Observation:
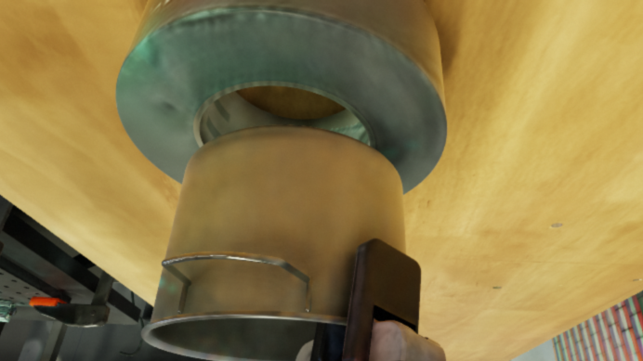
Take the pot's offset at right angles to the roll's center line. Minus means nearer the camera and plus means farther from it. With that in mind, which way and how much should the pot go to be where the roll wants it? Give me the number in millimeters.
-2.4 mm
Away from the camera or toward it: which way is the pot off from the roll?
away
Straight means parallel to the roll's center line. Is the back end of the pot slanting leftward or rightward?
It slants rightward.
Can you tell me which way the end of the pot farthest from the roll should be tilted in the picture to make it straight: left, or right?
Left
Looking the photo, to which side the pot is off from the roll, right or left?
Right
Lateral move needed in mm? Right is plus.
-6.5 mm
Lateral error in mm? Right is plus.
6.5 mm
